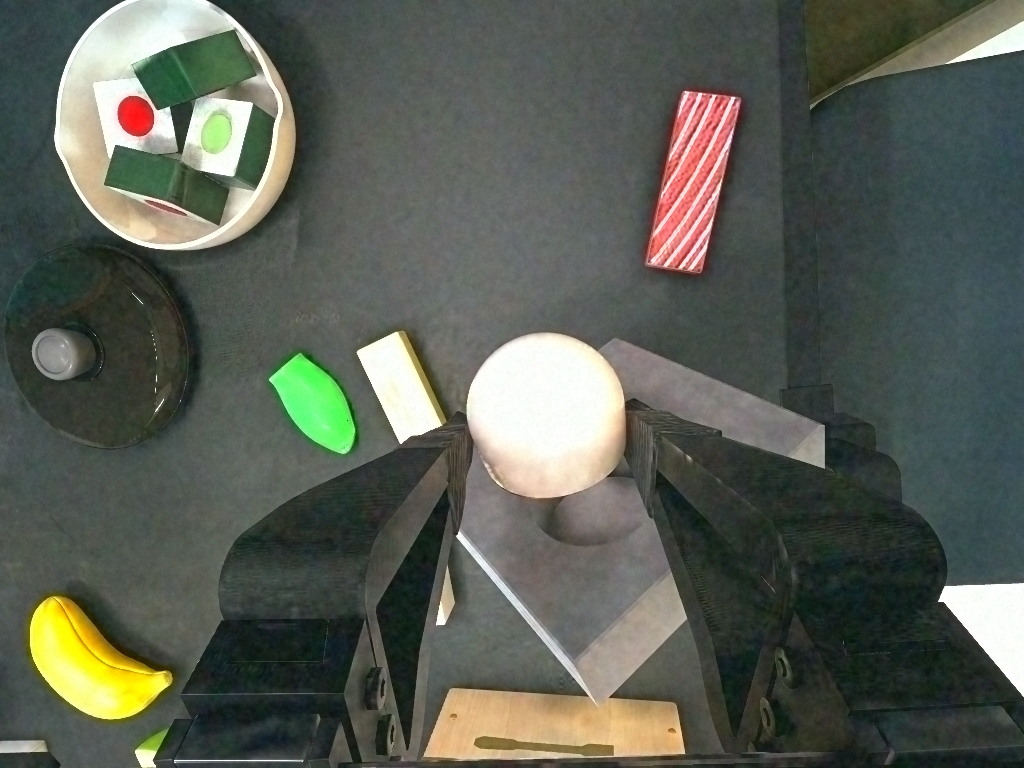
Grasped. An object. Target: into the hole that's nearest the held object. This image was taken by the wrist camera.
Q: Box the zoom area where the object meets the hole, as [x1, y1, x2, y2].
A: [340, 260, 770, 690]
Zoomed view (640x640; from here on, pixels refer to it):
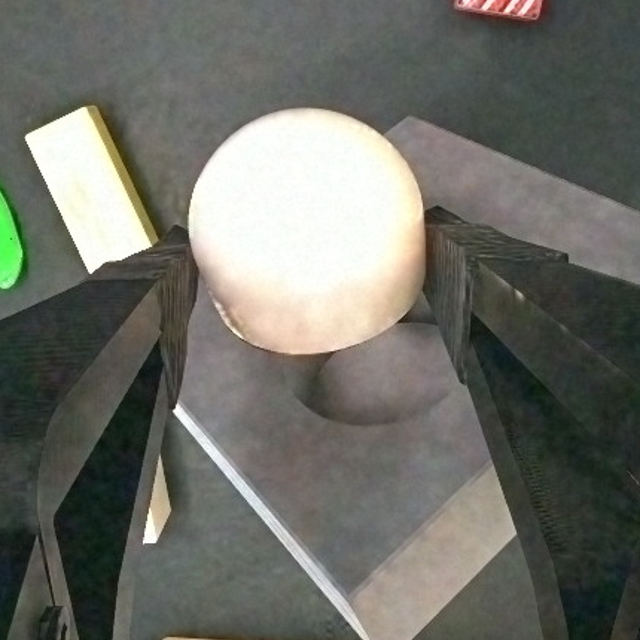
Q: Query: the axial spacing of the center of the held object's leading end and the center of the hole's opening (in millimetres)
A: 29
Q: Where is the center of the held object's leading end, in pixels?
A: x=319, y=281
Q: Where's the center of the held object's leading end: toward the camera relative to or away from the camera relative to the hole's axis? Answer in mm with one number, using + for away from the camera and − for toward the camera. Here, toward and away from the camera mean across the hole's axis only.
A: -9
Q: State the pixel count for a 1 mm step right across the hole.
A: 4.9
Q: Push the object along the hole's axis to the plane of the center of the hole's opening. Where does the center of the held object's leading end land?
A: x=362, y=383
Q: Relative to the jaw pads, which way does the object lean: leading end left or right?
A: right
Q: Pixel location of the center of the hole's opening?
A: x=377, y=339
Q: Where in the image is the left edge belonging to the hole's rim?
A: x=283, y=375
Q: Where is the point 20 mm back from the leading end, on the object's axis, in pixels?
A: x=297, y=188
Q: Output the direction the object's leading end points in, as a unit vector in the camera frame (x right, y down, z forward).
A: [0.22, 0.81, 0.54]
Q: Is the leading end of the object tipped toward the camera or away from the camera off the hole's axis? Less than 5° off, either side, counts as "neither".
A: neither
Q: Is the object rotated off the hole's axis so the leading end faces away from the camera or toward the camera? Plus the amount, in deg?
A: 3° toward
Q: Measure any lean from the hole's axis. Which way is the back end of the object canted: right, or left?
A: It's canted right.
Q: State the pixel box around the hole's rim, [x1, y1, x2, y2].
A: [282, 266, 480, 426]
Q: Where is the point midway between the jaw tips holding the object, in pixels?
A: x=308, y=237
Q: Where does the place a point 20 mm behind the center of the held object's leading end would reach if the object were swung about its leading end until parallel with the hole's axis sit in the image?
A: x=284, y=196
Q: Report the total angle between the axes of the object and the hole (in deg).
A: 8
